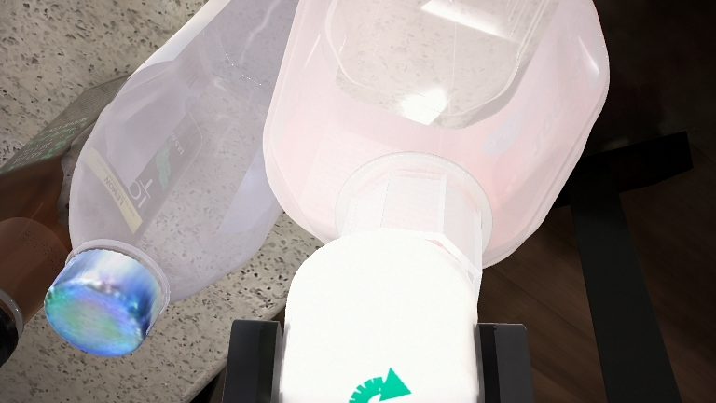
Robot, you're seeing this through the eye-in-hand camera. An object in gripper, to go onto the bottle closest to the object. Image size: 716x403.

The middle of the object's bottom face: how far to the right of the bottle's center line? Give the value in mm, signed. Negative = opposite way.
-4
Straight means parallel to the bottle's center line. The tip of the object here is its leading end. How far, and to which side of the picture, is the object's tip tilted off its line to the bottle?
6° to the left
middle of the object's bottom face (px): [381, 307]
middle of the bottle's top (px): [406, 289]
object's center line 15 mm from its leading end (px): [381, 370]
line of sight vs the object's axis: 41°
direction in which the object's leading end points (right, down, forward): [0.03, -0.54, 0.84]
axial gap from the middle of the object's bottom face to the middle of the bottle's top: 6 mm
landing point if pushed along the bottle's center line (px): [384, 287]
